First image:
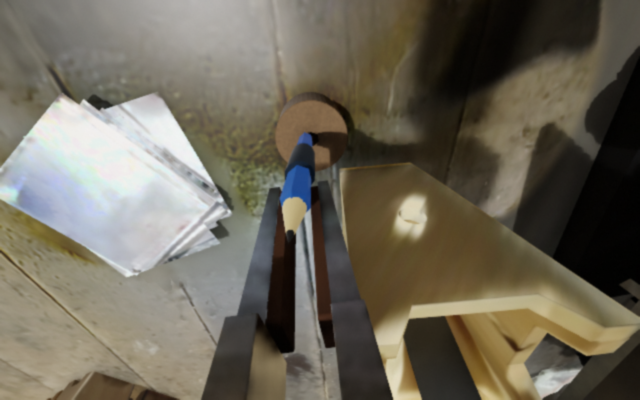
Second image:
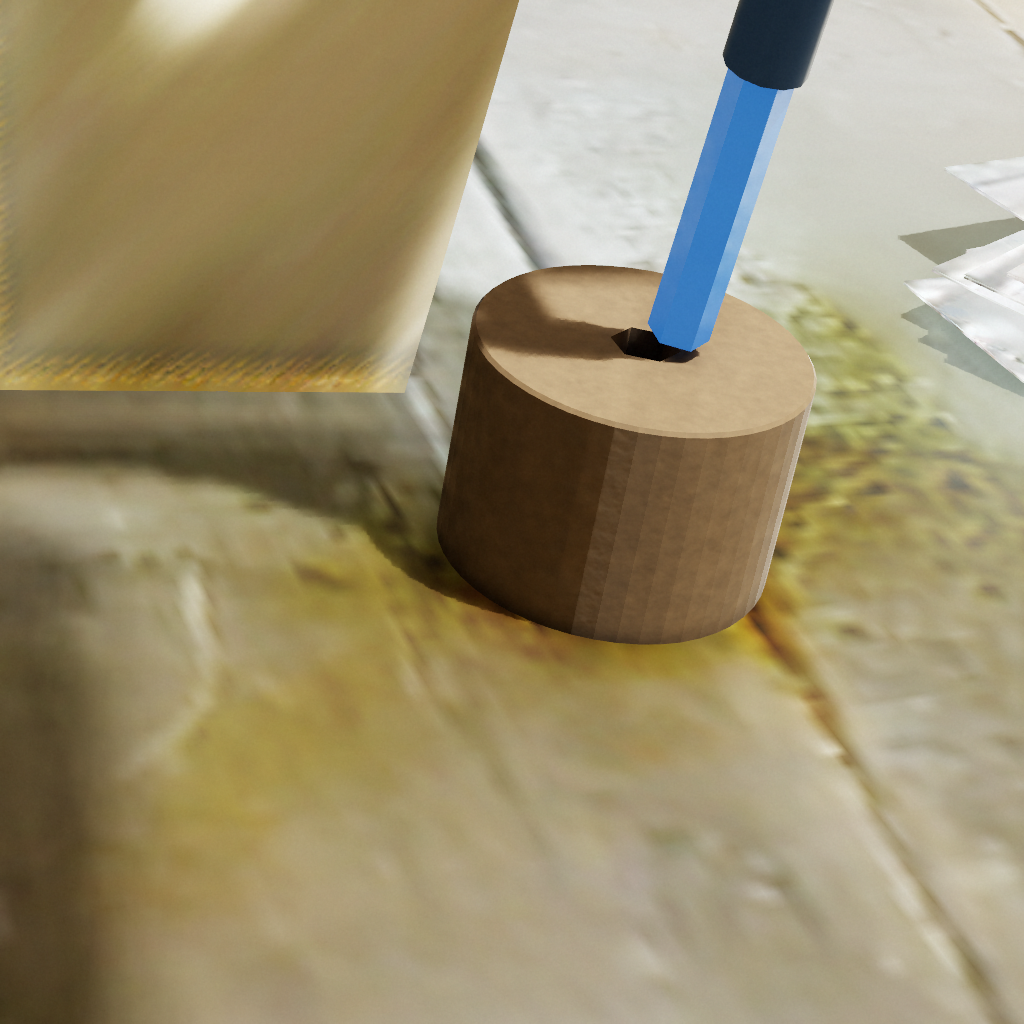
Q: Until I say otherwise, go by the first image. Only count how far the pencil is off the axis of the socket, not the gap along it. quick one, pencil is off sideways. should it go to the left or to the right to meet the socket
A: to the right
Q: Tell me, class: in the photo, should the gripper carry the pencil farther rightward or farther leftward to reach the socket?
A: It should carry it farther rightward.
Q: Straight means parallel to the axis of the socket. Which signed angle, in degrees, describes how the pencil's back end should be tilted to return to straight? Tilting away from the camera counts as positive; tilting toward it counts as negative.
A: +8°
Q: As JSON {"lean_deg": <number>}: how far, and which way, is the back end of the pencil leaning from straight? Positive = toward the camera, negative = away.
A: {"lean_deg": 8}
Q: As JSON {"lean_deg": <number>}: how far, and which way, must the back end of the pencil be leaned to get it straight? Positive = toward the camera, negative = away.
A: {"lean_deg": -8}
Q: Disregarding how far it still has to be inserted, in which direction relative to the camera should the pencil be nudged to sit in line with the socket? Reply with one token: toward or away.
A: away
